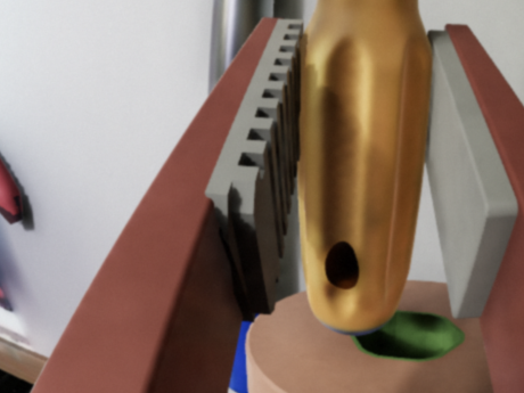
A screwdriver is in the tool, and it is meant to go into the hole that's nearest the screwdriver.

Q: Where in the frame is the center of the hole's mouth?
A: [406, 333]
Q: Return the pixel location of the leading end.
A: [352, 317]
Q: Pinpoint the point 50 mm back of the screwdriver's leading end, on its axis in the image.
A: [364, 68]
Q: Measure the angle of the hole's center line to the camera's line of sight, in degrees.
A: 62 degrees
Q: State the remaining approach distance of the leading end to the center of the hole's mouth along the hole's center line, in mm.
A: 5 mm
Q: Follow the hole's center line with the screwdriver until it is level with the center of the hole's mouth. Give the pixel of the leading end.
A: [352, 339]
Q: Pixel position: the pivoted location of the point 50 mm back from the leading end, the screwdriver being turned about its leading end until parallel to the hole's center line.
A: [360, 62]
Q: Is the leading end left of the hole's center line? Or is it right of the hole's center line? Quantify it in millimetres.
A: left, 11 mm
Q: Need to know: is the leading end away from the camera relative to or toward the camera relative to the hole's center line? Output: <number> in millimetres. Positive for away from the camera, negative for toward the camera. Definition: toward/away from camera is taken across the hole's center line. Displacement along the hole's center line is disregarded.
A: -4
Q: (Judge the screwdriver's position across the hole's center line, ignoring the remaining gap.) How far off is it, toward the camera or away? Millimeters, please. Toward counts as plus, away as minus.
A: +4 mm
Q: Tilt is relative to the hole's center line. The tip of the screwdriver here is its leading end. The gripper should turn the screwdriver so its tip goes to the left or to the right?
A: So the tip goes to the right.
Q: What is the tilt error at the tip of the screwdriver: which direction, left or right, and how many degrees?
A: Left, 2°
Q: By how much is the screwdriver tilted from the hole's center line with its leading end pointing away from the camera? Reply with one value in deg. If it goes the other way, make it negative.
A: 17
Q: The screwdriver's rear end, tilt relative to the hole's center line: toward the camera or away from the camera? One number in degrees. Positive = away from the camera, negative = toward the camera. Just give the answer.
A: -17
